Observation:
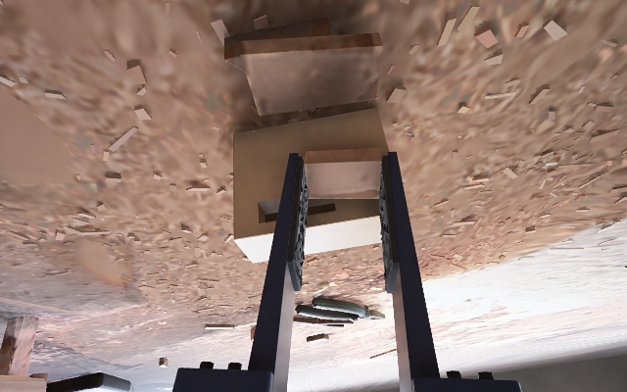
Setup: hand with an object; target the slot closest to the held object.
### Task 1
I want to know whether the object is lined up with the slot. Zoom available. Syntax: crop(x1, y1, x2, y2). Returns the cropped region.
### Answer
crop(170, 0, 490, 320)
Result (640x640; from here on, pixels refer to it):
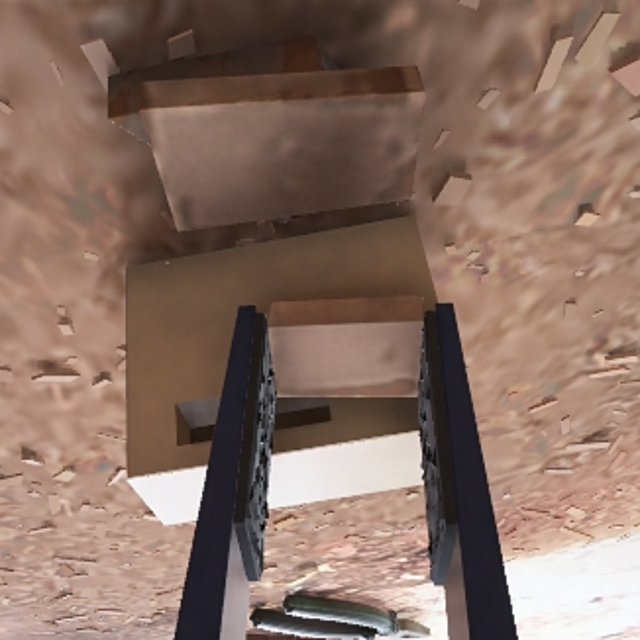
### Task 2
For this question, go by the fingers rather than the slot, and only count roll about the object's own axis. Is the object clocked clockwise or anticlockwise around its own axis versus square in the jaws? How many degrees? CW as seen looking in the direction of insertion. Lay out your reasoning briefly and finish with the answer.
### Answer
Across its leading end, its midline runs from x=278, y=388 to x=418, y=384
Square in the fingers, that would run from x=278, y=390 to x=417, y=383
So it's rolled about 2° clockwise
So: Clockwise, 2°
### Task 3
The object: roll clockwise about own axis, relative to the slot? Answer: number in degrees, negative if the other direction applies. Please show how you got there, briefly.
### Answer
Across its leading end, its midline runs from x=278, y=388 to x=418, y=384
Matched to the slot, that would run from x=278, y=397 to x=416, y=376
So it's rolled about 10° clockwise
So: 10
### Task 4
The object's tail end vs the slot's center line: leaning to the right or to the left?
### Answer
Right
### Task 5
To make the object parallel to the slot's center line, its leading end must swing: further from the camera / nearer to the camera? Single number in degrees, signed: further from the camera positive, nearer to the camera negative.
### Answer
13
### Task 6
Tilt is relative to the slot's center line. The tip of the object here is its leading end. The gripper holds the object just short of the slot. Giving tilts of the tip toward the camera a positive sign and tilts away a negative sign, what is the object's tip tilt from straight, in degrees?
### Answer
+13°
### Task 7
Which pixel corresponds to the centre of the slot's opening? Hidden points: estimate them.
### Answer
x=251, y=411
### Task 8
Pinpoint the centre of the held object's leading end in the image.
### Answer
x=347, y=386
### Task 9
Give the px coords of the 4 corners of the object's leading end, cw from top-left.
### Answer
x=280, y=376, x=417, y=372, x=418, y=397, x=276, y=401
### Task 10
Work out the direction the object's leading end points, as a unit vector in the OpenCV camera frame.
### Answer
[0.14, 0.67, 0.73]
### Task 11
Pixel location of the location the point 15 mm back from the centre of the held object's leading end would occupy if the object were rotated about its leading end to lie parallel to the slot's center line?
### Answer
x=342, y=352
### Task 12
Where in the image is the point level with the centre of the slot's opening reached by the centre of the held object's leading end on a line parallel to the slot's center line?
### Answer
x=348, y=398
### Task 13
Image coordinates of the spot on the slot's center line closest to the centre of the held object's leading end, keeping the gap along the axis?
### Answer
x=247, y=400
